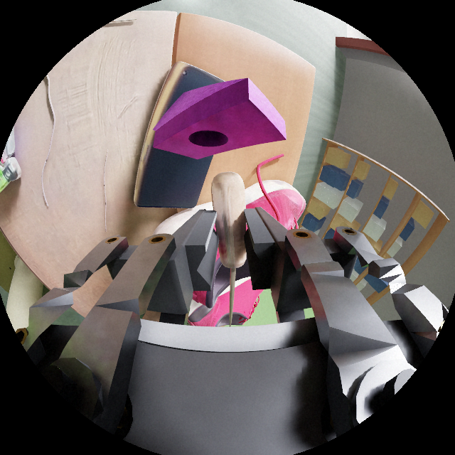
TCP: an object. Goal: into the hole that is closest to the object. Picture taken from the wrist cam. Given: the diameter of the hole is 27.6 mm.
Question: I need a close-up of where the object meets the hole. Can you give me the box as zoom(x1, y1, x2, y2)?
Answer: zoom(110, 90, 340, 320)
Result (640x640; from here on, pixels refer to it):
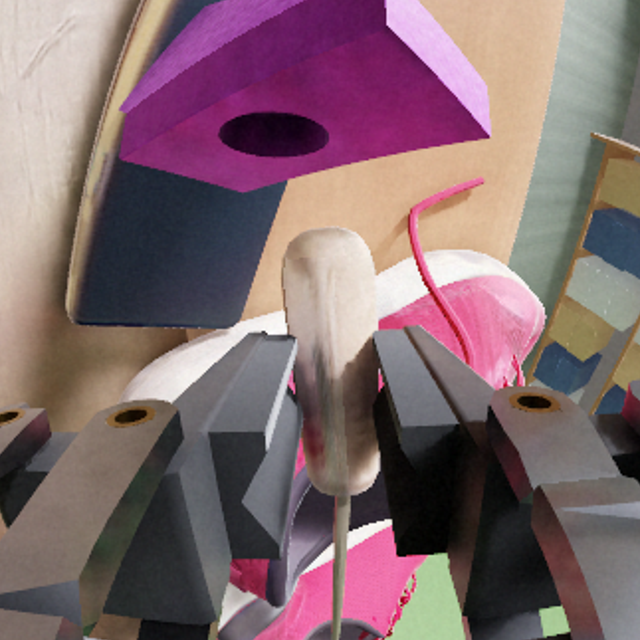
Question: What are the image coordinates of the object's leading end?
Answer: [324, 227]
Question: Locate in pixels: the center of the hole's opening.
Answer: [273, 137]
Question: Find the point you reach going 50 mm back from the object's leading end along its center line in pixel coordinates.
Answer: [339, 423]
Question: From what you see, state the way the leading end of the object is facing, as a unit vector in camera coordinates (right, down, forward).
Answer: [-0.08, -0.93, -0.35]
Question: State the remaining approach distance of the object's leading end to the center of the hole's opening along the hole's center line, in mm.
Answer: 25 mm
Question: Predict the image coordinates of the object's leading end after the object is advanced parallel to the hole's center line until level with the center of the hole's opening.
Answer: [327, 133]
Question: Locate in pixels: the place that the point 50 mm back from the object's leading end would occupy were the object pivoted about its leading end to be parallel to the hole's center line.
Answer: [316, 441]
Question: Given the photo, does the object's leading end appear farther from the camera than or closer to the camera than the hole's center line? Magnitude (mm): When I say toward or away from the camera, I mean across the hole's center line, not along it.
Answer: closer, 3 mm
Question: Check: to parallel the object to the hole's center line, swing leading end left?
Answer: no
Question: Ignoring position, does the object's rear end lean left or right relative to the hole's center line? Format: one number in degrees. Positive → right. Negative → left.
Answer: 8
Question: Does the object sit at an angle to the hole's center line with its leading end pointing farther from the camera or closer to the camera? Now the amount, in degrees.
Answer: closer, 15 deg
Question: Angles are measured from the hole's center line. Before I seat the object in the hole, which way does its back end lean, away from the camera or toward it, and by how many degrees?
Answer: Away from the camera, by 15 degrees.
